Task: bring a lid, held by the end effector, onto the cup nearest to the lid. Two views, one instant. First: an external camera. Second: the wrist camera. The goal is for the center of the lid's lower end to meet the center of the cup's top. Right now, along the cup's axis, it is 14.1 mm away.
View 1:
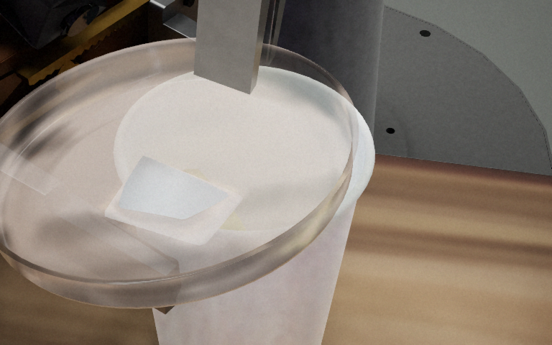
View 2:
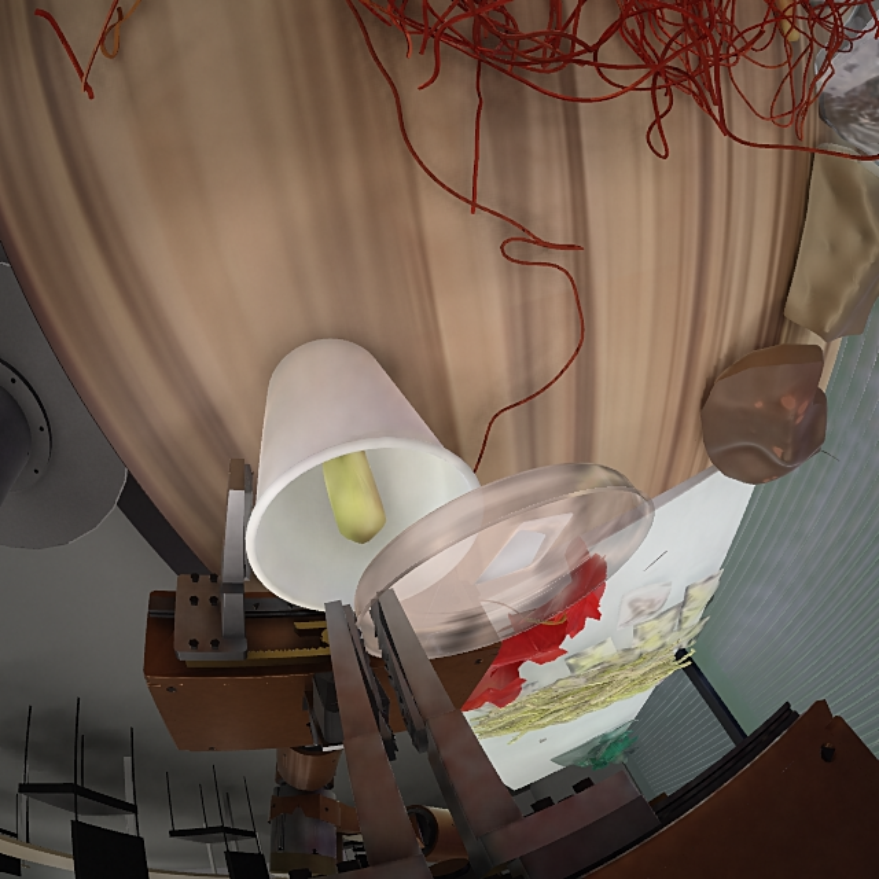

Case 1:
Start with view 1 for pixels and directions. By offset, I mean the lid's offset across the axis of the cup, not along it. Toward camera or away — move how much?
29.5 mm away from the camera.

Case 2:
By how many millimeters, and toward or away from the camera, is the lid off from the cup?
29.5 mm toward the camera.

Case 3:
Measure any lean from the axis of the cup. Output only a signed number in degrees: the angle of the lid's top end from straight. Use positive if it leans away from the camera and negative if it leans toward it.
4

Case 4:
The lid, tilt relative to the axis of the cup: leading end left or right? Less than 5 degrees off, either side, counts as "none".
Right

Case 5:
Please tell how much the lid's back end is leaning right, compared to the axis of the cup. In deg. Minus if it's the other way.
-9
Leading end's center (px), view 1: (171, 179)
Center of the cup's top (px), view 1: (245, 142)
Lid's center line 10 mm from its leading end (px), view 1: (164, 146)
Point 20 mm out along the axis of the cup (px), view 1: (246, 83)
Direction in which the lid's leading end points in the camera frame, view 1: [0.12, 0.77, 0.63]
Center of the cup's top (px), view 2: (370, 542)
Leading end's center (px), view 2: (499, 561)
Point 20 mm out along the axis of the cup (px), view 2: (389, 598)
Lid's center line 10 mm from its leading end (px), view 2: (513, 590)
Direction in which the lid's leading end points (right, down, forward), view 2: [-0.32, -0.69, 0.65]
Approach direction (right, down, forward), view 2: [-0.34, -0.56, 0.76]
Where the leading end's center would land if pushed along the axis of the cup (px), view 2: (480, 528)
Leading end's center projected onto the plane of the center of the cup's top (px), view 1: (173, 220)
